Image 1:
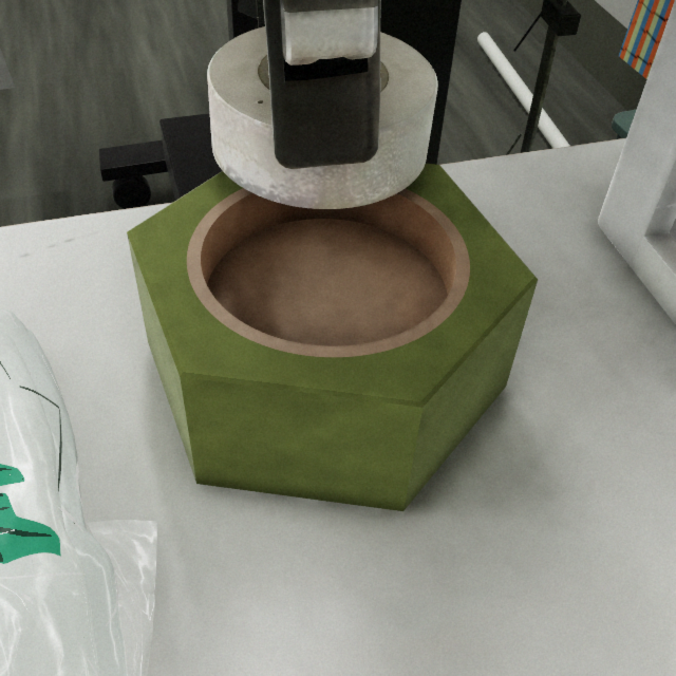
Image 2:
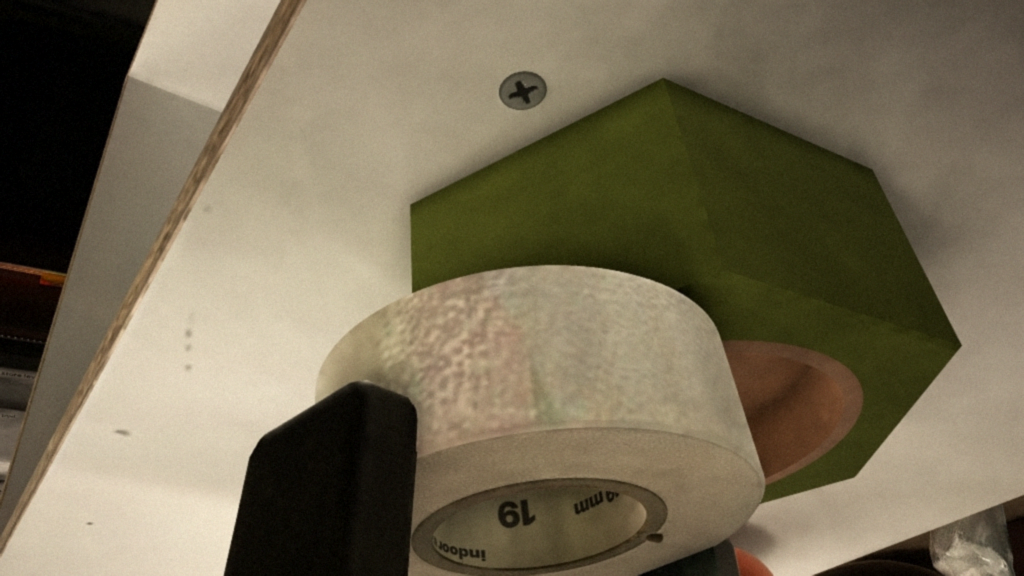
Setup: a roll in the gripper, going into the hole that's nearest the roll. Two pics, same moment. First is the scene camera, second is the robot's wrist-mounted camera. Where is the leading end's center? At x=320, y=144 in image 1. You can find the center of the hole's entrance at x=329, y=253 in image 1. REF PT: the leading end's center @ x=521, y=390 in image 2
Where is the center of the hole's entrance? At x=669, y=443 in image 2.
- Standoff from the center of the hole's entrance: 3.4 mm
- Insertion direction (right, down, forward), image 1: [-0.04, 0.69, 0.72]
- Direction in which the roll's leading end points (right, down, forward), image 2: [-0.11, -0.79, 0.60]
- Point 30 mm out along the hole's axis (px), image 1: x=334, y=136
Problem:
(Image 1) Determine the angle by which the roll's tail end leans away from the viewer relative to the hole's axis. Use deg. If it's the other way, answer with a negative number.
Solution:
0.0
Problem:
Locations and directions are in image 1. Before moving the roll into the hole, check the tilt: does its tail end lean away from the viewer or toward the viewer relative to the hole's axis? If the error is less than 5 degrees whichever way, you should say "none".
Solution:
none
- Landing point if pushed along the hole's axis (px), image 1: x=319, y=156
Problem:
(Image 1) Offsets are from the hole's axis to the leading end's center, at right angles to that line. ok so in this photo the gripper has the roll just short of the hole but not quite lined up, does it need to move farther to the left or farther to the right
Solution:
farther to the right
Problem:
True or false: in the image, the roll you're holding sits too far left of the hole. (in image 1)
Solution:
True
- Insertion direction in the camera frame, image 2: [-0.09, -0.80, 0.60]
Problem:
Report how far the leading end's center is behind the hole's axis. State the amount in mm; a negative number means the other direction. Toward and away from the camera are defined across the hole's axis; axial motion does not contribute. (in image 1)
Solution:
38.3
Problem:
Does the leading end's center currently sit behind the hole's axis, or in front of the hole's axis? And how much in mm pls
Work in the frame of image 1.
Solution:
Behind, 38.3 mm
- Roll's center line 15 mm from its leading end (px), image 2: x=535, y=494
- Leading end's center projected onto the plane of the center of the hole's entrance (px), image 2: x=519, y=368
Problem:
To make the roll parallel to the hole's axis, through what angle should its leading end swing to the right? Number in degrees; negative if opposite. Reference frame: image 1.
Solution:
1.0
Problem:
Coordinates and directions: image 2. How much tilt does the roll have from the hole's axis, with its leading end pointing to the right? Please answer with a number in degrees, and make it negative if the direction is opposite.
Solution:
-0.9
